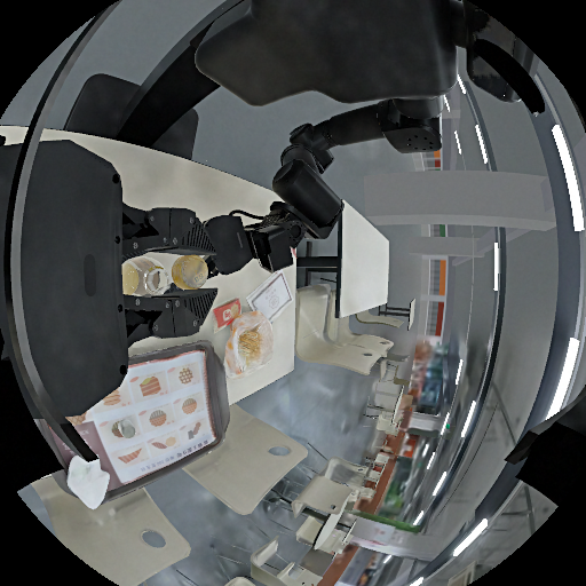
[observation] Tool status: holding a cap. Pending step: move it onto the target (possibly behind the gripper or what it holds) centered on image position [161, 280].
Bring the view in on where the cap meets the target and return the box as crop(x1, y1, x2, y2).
crop(120, 210, 240, 330)
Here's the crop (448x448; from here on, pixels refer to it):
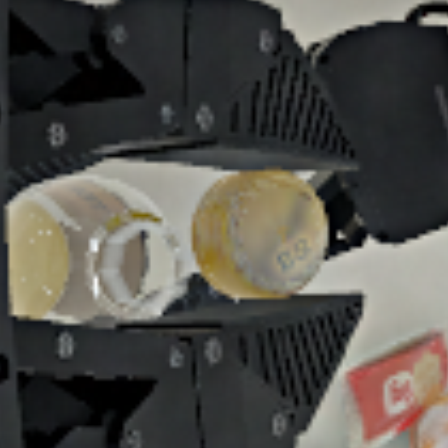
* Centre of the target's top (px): (154, 265)
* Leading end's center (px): (242, 235)
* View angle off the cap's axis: 33 degrees
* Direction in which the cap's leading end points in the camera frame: [-0.85, -0.04, 0.52]
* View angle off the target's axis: 24 degrees
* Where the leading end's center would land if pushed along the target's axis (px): (171, 239)
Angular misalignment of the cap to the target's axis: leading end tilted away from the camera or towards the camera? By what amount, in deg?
2 degrees towards
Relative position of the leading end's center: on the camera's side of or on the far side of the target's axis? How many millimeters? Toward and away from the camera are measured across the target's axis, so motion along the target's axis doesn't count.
5.5 mm to the far side
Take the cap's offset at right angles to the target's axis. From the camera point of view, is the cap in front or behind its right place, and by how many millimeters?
Behind, 5.5 mm
